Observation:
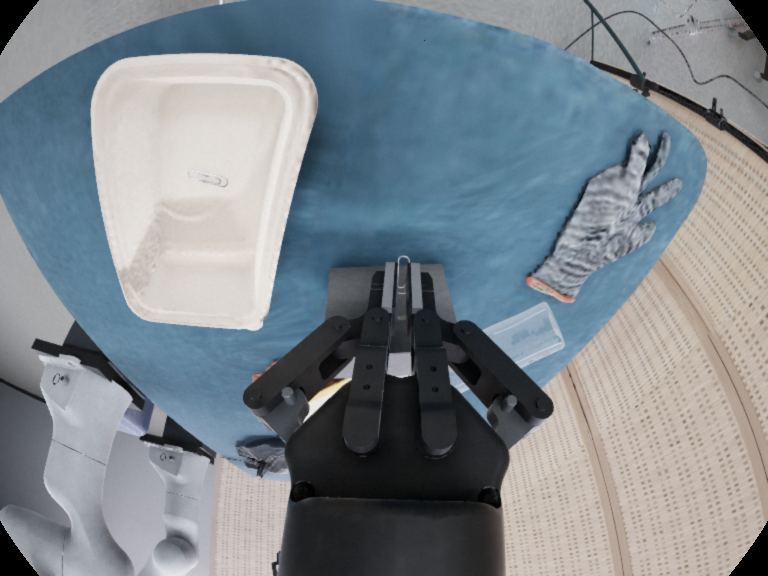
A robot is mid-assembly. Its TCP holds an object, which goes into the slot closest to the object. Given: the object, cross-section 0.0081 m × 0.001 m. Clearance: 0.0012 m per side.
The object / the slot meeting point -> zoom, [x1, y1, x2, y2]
[340, 240, 440, 340]
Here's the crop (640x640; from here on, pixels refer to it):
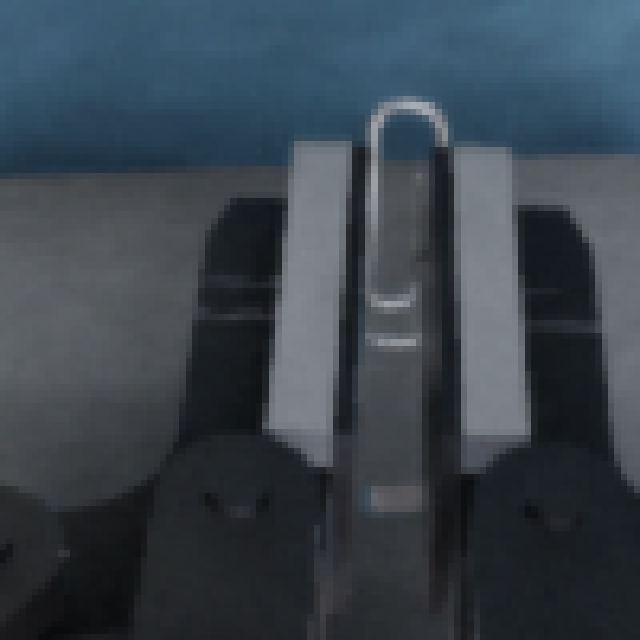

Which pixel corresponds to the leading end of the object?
(391, 345)

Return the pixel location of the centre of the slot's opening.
(420, 498)

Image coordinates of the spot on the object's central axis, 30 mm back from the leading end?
(405, 100)

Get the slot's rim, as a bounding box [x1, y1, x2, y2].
[368, 482, 471, 513]

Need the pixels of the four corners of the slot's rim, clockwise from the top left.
(368, 487), (467, 482), (471, 508), (371, 513)

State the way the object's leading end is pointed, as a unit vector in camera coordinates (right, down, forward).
[0.00, 0.72, 0.69]

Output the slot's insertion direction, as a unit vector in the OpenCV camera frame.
[0.00, 0.69, 0.73]

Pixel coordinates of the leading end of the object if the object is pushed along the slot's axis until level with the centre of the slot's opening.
(383, 481)

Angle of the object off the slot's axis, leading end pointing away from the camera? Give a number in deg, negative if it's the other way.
-3

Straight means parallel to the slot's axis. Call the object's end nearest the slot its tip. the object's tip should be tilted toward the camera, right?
no

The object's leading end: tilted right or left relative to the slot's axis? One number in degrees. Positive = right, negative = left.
0

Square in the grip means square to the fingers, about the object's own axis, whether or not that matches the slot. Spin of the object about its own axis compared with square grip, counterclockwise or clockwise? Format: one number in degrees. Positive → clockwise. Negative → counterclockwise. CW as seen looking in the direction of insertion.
1

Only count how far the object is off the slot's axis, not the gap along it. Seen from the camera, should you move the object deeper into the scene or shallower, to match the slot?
Shallower

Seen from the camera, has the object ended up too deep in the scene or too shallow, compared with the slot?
Too deep
